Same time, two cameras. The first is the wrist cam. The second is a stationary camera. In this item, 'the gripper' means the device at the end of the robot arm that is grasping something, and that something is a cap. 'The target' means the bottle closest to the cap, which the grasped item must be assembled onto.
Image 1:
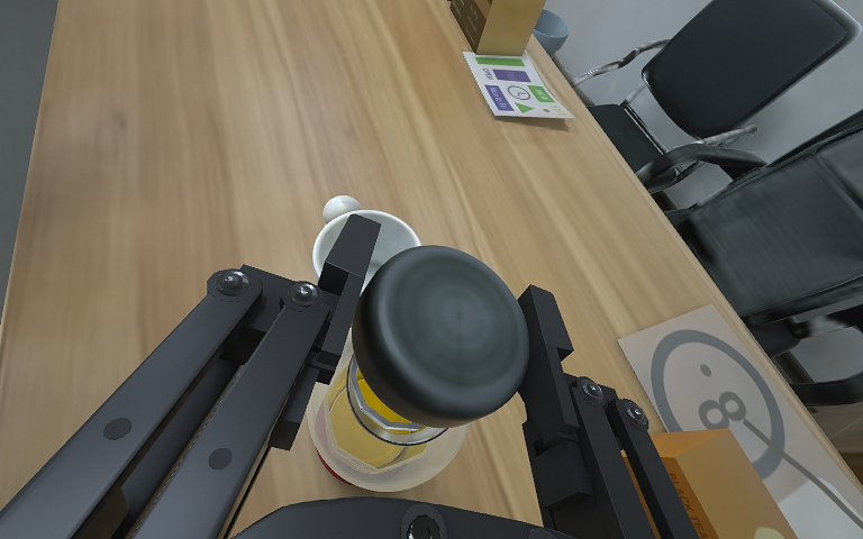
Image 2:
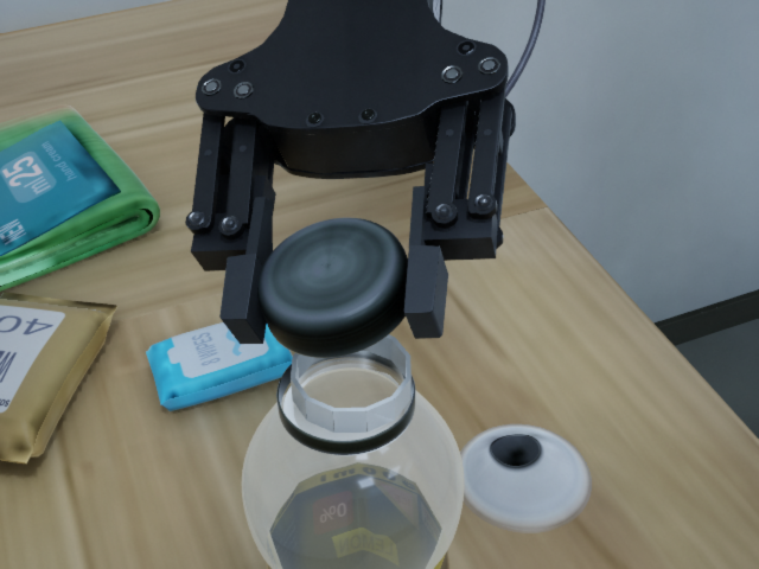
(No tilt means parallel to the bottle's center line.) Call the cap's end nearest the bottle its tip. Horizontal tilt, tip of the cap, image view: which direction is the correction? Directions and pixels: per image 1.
Right

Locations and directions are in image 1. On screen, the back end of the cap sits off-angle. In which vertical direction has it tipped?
Up

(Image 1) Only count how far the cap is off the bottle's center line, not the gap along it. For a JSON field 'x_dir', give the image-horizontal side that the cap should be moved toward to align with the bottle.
left

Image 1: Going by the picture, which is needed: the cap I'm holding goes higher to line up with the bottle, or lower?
lower

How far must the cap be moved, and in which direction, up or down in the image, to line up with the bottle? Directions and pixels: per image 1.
1.6 mm down
